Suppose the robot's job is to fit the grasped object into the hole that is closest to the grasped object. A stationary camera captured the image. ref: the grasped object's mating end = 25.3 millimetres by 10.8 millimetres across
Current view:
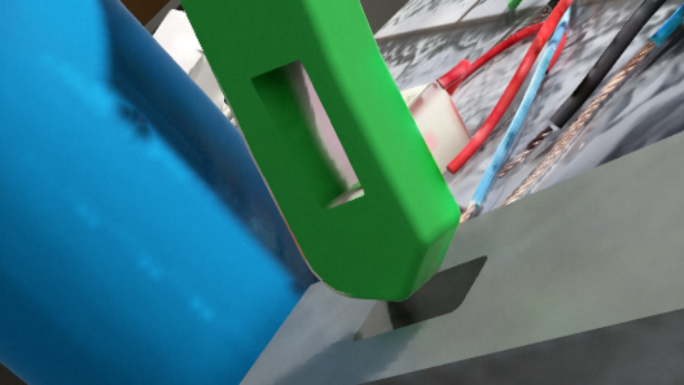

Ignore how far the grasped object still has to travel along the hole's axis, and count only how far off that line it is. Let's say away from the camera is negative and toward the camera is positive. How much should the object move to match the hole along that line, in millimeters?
-3.9 mm
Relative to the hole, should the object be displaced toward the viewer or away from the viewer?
Away from the viewer
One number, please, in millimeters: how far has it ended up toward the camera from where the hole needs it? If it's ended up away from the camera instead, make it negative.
+3.9 mm
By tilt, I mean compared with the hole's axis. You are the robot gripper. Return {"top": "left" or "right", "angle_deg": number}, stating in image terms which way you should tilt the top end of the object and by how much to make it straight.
{"top": "left", "angle_deg": 18}
